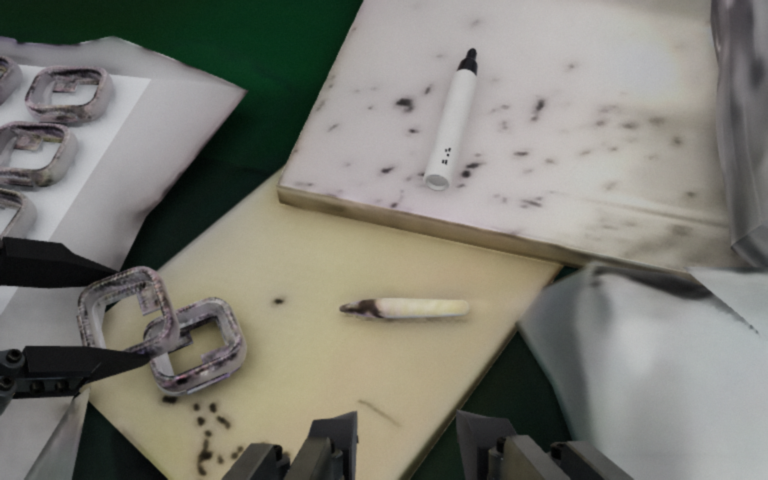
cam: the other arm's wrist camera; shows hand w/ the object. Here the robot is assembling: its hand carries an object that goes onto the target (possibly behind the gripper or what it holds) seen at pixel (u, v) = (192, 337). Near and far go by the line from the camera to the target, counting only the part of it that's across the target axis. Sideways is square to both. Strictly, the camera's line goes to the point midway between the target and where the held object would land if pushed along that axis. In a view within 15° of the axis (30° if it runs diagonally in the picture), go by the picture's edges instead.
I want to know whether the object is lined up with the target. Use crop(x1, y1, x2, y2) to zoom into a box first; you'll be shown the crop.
crop(50, 130, 390, 470)
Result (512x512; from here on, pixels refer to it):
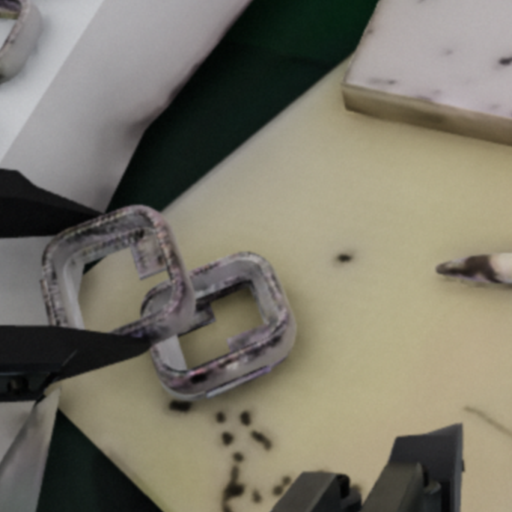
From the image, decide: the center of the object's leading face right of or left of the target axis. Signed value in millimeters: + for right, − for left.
-20.7
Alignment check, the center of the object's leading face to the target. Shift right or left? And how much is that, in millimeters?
20.7 mm right
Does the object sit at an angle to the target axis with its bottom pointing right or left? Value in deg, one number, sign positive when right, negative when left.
1
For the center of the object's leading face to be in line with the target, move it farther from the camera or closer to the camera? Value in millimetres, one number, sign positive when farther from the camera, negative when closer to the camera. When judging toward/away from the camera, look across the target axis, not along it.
-16.5
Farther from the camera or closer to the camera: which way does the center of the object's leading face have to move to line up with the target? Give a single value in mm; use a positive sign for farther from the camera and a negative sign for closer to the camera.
-16.5
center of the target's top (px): (213, 312)
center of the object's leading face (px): (123, 289)
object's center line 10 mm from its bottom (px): (113, 275)
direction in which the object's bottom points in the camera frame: [0.02, 0.56, 0.83]
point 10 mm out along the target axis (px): (206, 299)
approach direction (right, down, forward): [0.00, 0.57, 0.82]
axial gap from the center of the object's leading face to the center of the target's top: 16.6 mm
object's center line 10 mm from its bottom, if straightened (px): (113, 275)
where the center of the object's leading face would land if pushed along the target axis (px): (139, 311)
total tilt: 1°
